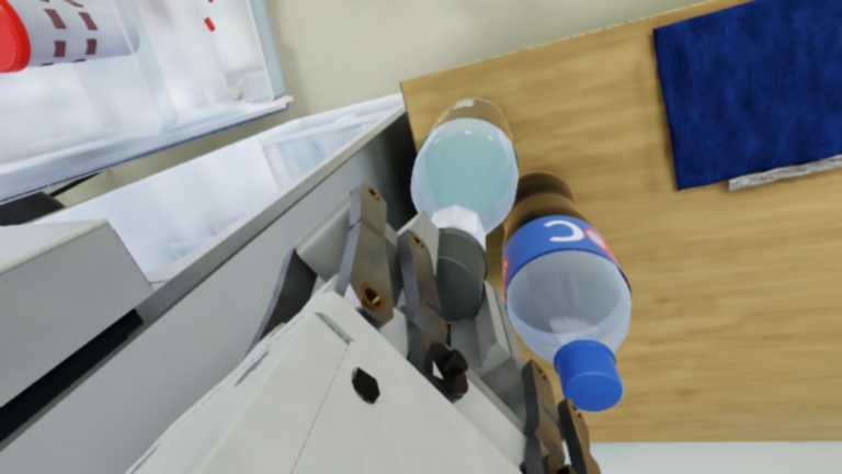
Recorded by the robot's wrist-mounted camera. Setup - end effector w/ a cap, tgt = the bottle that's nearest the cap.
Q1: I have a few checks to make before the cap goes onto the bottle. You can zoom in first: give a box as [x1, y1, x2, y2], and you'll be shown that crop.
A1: [380, 200, 520, 340]
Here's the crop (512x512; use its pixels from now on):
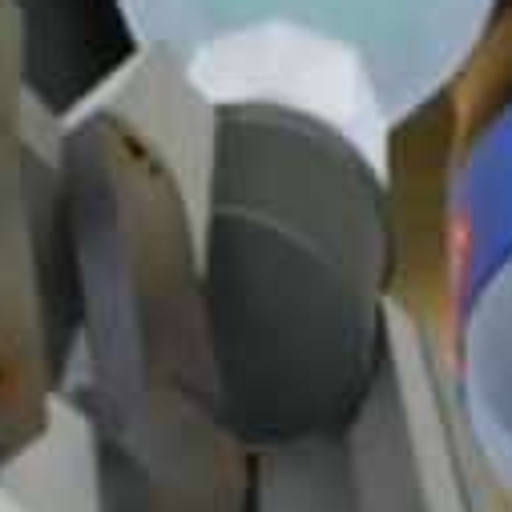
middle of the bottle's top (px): x=265, y=191
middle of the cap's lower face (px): x=252, y=233
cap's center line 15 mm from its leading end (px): x=233, y=289
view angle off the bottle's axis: 30°
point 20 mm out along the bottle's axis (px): x=251, y=272
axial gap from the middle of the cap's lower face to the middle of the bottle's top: 3.0 mm
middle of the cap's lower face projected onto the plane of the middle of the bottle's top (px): x=254, y=221
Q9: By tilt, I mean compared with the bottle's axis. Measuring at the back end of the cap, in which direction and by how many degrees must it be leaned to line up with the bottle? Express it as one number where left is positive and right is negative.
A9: -4°
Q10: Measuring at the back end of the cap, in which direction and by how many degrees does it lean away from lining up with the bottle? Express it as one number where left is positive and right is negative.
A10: +4°
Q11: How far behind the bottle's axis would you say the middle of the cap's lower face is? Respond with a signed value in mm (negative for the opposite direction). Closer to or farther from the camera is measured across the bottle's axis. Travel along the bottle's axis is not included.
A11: +5.0
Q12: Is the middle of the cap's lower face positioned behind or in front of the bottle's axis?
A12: behind
